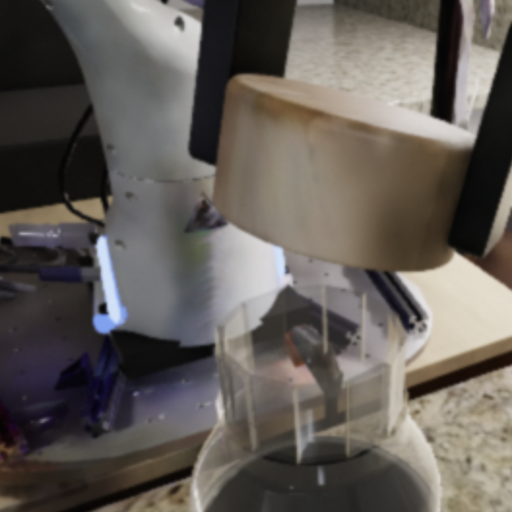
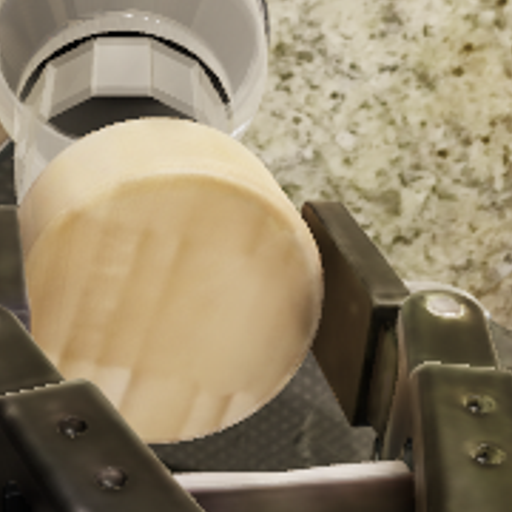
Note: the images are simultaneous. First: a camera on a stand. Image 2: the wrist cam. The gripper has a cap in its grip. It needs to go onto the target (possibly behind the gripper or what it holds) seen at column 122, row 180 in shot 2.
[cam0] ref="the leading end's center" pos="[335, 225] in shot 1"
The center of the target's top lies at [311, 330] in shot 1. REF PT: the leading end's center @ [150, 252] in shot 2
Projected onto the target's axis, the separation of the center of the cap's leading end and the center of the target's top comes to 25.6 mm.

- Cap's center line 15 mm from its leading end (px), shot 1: [352, 150]
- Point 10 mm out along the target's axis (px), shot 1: [310, 292]
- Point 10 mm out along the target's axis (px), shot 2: [121, 210]
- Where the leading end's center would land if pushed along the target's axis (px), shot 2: [150, 171]
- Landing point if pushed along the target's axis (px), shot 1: [337, 330]
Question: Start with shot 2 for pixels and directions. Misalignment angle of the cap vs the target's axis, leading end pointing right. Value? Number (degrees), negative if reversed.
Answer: -9
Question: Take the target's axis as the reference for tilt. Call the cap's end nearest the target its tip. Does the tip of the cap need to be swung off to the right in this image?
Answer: Yes.
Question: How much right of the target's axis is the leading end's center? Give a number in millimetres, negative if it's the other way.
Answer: 5.3
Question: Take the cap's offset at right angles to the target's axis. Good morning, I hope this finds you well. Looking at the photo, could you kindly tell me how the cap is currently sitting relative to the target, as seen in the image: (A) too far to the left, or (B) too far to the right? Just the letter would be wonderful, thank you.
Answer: B
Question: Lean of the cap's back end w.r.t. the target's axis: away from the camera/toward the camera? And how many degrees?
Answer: 12 degrees toward
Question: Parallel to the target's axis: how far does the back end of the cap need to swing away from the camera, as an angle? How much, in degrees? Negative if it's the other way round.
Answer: 12
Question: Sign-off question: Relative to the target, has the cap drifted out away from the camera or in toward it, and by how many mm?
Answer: In toward the camera, 2.2 mm
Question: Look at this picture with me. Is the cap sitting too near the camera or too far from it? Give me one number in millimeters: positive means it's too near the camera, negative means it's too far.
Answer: +2.2 mm
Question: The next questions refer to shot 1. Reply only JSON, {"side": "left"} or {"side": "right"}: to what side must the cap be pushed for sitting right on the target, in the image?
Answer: {"side": "left"}
